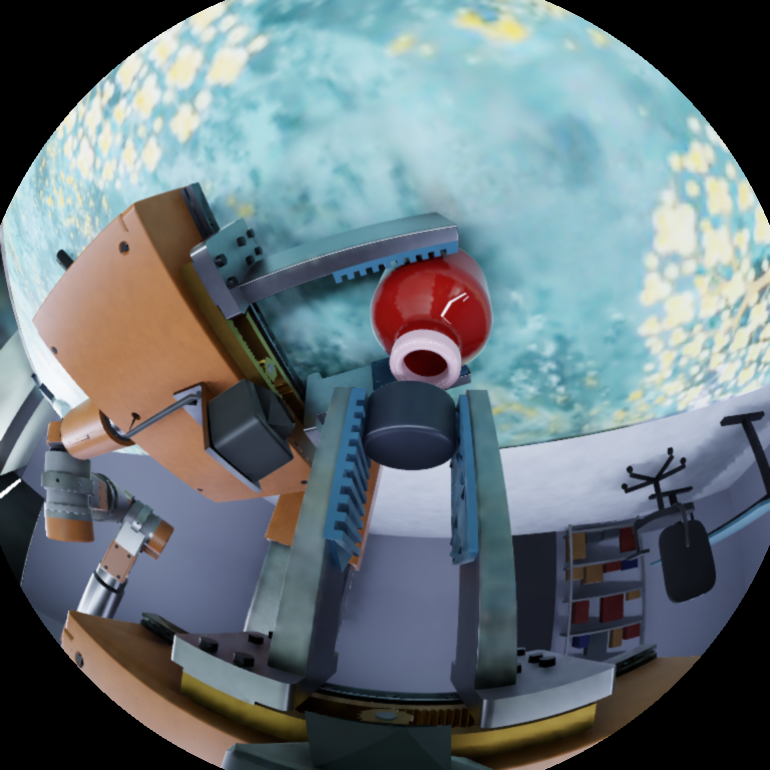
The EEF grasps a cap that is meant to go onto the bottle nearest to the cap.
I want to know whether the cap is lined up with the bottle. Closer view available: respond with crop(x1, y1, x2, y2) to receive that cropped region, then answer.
crop(330, 290, 500, 460)
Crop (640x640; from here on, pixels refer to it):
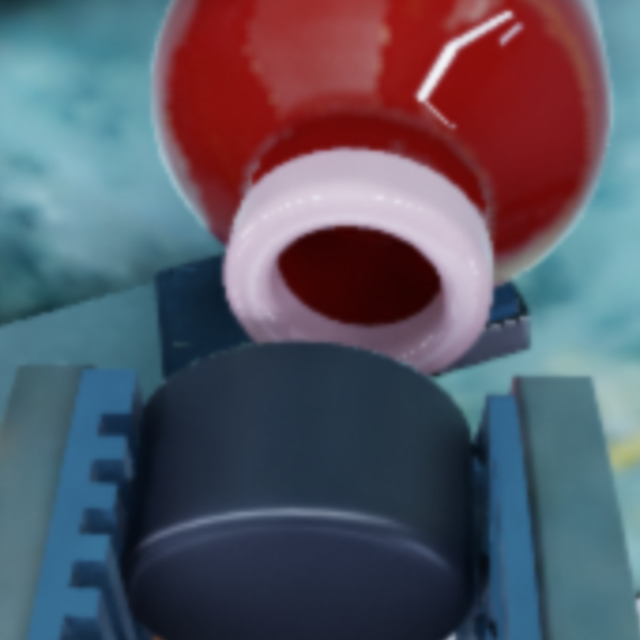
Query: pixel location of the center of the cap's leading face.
(303,450)
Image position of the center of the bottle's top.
(354,300)
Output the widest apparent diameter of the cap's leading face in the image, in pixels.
335 px
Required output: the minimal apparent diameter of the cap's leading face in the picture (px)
199 px
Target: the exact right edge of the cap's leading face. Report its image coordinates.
(469,462)
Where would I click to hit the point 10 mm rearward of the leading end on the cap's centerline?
(298,562)
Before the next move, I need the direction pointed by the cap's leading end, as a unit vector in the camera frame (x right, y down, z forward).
[0.09, -0.76, 0.65]
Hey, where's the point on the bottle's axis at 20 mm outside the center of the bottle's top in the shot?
(323,506)
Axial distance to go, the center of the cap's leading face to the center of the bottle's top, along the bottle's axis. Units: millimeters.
11.2 mm
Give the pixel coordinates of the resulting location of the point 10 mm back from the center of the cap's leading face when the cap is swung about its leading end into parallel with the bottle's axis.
(284,559)
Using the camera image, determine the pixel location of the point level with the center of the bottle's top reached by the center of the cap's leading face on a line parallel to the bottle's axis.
(321,344)
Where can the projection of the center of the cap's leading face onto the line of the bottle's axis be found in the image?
(338,407)
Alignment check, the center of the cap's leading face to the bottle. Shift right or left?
Right
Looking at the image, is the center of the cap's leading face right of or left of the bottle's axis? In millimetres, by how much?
Left, 2.0 mm
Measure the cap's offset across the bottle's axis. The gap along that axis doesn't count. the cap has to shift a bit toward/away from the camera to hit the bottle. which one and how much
toward, 5.7 mm
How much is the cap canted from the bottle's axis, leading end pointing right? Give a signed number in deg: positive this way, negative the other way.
-6
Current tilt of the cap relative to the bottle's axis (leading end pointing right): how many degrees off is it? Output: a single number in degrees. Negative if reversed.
-6
